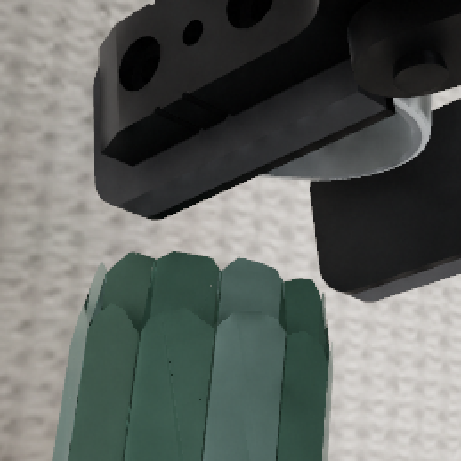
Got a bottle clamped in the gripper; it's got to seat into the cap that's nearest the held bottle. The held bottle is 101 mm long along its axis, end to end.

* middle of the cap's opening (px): (282, 132)
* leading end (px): (210, 284)
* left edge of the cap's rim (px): (154, 120)
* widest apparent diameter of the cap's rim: 259 px
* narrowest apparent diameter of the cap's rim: 95 px
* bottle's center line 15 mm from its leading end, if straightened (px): (198, 402)
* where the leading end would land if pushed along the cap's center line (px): (226, 131)
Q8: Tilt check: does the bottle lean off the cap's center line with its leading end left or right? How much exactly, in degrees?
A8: 0.2 degrees right
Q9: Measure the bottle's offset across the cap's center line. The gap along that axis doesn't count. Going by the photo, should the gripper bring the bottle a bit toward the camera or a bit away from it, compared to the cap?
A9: A bit toward the camera, 2 mm.
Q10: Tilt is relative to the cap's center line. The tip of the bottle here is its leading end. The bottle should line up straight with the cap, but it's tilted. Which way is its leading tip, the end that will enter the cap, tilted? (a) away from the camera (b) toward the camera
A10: a
